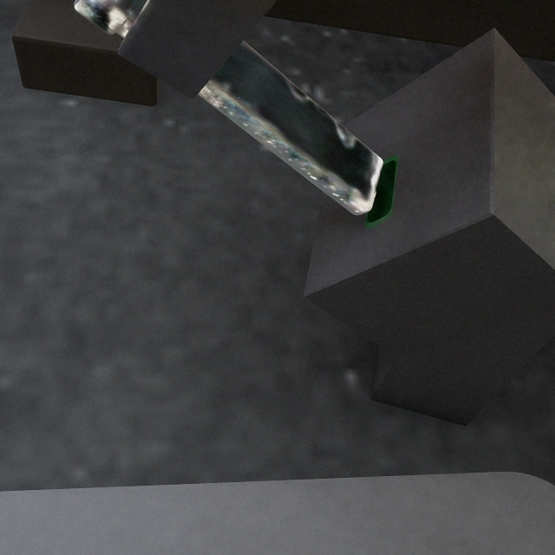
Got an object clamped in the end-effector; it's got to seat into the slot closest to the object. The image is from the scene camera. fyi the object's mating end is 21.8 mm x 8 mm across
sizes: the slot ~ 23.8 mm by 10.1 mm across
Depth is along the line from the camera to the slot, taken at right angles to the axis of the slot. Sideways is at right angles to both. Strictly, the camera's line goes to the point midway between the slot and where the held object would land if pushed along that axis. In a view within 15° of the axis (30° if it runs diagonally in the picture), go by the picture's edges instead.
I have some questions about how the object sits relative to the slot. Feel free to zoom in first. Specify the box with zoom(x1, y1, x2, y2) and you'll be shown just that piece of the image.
zoom(160, 0, 460, 300)
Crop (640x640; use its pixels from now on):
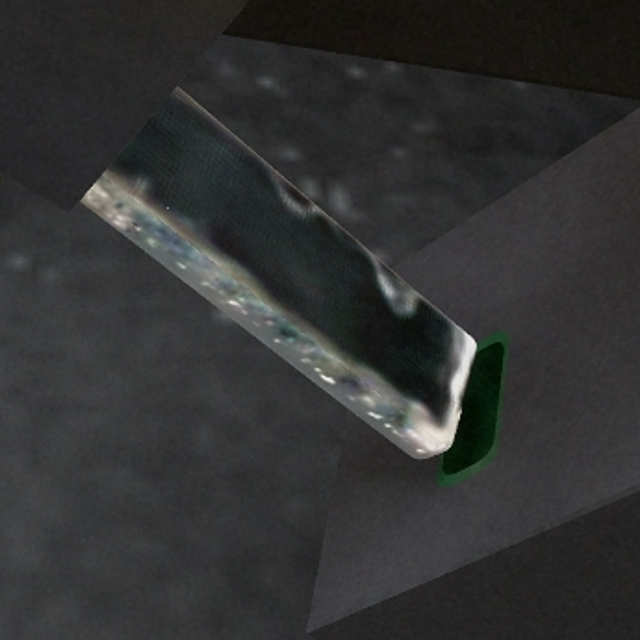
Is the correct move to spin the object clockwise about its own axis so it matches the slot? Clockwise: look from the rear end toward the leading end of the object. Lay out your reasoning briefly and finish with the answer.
Across its leading end, its midline runs from [438, 460] to [467, 351]
Matched to the slot, that would run from [445, 457] to [460, 354]
So it's rolled about 8° clockwise
Final answer: No
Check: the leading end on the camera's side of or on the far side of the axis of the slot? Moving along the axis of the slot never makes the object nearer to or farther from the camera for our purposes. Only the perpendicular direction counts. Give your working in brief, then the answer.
Leading end at [453, 404], slot at [473, 407]
Gap along the axis ≈ 2.2 mm
Pushed straight in, it lands at [463, 412]
Its miss has a component of 4.4 px away from the camera
Scale that way ≈ 3.46 px/mm
Offset = 4.4 / 3.46 = 1.3 mm
Final answer: Far side
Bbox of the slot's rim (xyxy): [442, 342, 504, 474]
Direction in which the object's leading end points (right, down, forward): [0.74, 0.48, 0.46]
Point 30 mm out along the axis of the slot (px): [332, 292]
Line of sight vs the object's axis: 60°
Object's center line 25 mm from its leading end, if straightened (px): [336, 309]
